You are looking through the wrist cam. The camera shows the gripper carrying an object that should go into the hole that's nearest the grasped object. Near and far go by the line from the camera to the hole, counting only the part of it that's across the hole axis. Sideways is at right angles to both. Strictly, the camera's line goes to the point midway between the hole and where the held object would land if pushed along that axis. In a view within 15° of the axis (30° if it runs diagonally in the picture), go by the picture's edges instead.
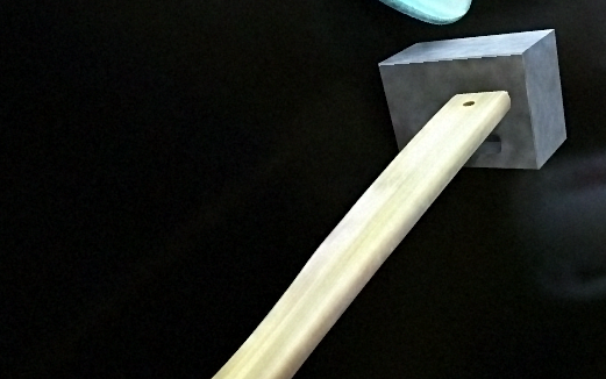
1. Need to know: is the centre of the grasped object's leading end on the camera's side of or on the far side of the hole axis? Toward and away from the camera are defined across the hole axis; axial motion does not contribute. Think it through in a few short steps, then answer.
Leading end at (482, 100), hole at (474, 143)
Gap along the axis ≈ 9.6 mm
Pushed straight in, it lands at (492, 93)
Its miss has a component of 45.4 px towards the camera
Scale that way ≈ 1.86 px/mm
Offset = 45.4 / 1.86 = 24.4 mm
So: Camera's side

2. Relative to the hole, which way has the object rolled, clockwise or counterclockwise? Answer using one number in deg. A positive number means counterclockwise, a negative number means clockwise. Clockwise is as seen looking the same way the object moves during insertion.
1
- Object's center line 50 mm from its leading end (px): (433, 160)
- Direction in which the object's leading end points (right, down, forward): [0.46, -0.57, 0.68]
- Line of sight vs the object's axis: 34 degrees
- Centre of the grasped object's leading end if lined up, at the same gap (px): (465, 151)
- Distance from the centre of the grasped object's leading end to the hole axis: 27.4 mm
